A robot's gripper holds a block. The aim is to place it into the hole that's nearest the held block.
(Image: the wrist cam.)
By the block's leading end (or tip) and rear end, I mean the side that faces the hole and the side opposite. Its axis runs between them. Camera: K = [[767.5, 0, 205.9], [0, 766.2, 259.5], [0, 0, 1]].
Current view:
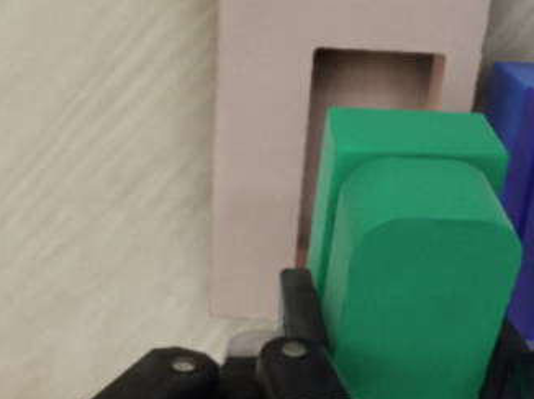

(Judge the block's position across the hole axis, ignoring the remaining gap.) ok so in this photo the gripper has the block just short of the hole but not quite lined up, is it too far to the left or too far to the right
too far to the right

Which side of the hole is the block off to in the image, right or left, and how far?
Right, 0.7 mm

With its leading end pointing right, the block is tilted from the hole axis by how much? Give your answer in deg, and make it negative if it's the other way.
-2

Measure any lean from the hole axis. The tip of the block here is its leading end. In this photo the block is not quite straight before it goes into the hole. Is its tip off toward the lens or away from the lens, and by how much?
Toward the lens, 11°

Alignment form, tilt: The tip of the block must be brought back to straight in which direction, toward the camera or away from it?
The tip must be brought back 11° away from the camera.

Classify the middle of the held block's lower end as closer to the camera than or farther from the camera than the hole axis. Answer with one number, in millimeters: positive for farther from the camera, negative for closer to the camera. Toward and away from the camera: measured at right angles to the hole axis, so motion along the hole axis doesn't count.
3.2

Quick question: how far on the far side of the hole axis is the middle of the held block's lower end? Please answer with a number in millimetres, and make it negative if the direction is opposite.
3.2

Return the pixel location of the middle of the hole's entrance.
(364, 172)

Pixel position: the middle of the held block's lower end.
(381, 240)

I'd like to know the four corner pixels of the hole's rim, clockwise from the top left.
(313, 47), (447, 53), (410, 284), (293, 274)

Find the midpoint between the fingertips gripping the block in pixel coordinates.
(375, 309)

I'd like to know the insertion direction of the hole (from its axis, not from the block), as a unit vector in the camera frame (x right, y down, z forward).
[0.13, -0.41, 0.90]

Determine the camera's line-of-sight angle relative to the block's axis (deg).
34°

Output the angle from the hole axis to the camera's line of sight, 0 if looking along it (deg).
18°

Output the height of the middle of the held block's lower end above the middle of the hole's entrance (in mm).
40.1 mm

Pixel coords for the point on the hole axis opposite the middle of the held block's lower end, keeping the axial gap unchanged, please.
(375, 228)

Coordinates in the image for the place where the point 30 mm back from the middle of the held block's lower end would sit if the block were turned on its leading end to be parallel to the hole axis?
(393, 303)
